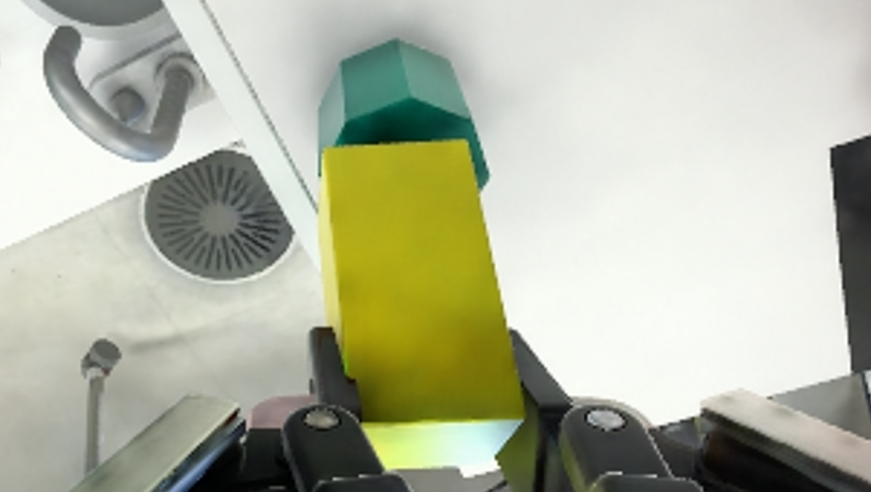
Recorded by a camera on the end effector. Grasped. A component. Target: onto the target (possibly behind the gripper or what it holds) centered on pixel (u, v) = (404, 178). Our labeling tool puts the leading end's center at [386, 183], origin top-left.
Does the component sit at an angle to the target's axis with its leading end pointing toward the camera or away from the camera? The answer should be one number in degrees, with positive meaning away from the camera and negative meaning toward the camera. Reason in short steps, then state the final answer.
If it were straight, the component would be seen about 30° from end-on
It's seen about 56° from end-on
Its tail end leans 56 - 30 = 26° away from the camera, so its leading end points toward the camera
Final answer: -26

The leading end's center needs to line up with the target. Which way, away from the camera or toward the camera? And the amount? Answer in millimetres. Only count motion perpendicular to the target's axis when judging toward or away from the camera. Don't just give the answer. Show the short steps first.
Leading end at [386, 183], target at [404, 178]
Gap along the axis ≈ 11.2 mm
Pushed straight on, it lands at [383, 160]
Its miss has a component of 22.0 px toward the camera
Scale that way ≈ 3.77 px/mm
Offset = 22.0 / 3.77 = 5.8 mm
Final answer: Away, 5.8 mm

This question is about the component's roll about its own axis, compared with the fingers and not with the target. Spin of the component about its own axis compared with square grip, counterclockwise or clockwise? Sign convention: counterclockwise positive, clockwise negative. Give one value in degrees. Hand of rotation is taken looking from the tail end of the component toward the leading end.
0
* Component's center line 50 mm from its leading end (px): [418, 397]
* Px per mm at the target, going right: 4.4
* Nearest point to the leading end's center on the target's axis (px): [408, 202]
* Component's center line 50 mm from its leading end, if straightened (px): [408, 326]
